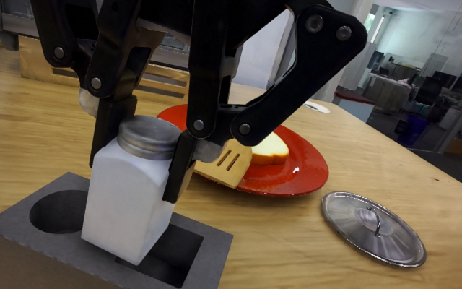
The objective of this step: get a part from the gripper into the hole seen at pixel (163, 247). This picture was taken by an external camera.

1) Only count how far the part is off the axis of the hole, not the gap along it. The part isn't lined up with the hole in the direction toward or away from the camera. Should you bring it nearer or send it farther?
Nearer
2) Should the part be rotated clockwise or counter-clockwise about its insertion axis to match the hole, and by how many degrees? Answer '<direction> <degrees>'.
counter-clockwise 2
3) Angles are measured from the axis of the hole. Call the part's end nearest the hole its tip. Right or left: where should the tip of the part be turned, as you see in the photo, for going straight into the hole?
right
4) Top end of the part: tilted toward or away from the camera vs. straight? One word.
away
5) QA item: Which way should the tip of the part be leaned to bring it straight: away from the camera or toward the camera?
The tip should be leaned 3° away from the camera.
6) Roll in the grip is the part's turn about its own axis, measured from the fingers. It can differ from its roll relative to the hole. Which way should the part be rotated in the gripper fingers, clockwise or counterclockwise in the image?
Counterclockwise
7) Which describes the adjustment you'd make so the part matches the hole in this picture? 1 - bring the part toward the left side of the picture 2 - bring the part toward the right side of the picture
2
